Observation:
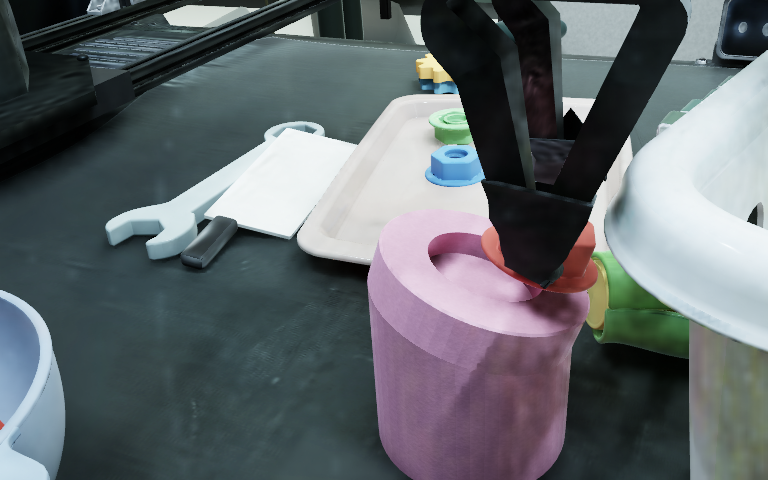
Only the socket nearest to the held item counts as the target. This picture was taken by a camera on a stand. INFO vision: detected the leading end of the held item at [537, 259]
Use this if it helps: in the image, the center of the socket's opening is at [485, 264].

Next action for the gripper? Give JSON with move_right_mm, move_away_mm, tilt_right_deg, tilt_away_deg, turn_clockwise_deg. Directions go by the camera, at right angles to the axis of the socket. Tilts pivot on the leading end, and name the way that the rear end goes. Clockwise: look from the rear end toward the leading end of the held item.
{"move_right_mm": -13.3, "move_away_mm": 0.1, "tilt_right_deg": 2, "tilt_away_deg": 0, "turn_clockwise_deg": 0}
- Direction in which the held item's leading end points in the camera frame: [-0.23, 0.85, 0.48]
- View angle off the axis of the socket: 62°
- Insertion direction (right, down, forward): [-0.26, 0.84, 0.48]
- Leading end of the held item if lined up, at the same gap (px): [494, 241]
